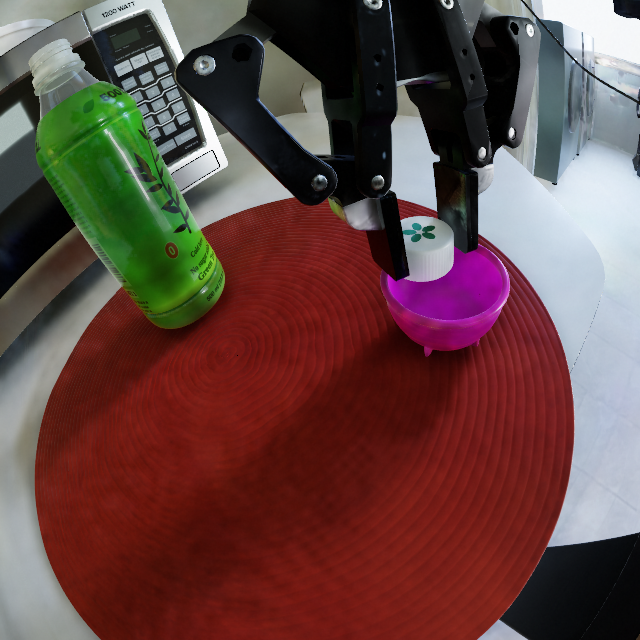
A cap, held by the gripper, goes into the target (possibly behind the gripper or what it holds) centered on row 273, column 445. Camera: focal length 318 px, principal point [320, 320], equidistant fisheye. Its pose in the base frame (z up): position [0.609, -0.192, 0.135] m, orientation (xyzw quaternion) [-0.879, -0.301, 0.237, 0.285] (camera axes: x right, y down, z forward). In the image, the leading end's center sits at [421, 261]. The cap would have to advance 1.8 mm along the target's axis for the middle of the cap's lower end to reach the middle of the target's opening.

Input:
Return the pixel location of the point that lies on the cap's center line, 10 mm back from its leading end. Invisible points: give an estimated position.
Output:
[420, 243]
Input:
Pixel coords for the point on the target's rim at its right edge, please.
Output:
[503, 275]
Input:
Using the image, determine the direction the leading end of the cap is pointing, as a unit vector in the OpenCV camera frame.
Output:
[0.24, 0.66, 0.71]
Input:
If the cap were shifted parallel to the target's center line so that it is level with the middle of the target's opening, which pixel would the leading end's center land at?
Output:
[421, 264]
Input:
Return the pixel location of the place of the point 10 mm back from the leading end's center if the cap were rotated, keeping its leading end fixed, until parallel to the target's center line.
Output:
[420, 243]
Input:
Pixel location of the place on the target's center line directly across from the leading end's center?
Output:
[445, 270]
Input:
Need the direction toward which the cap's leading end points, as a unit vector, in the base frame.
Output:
[0.01, -0.02, -1.00]
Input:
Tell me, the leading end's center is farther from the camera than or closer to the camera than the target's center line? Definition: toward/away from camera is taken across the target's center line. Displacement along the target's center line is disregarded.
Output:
farther
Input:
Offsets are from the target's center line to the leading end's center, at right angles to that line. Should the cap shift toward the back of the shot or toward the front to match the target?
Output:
Toward the front
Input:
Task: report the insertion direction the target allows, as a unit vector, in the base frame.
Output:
[0.00, 0.00, -1.00]
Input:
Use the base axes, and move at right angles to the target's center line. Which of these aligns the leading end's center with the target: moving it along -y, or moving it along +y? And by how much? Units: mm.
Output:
0.1 mm +y
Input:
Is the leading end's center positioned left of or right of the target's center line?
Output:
left
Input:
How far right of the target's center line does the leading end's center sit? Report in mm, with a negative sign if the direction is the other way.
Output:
-11.0
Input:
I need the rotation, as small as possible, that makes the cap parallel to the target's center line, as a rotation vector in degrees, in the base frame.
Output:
[1, 1, 0]
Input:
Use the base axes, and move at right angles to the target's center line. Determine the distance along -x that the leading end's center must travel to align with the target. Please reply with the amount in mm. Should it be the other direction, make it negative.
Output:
-12.5
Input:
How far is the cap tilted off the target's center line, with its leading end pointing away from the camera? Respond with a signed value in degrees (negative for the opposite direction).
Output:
-1.6
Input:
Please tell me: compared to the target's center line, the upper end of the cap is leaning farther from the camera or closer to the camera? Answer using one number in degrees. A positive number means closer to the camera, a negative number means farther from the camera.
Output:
-1.6
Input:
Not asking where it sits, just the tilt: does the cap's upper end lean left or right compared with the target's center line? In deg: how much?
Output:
0.1 degrees left
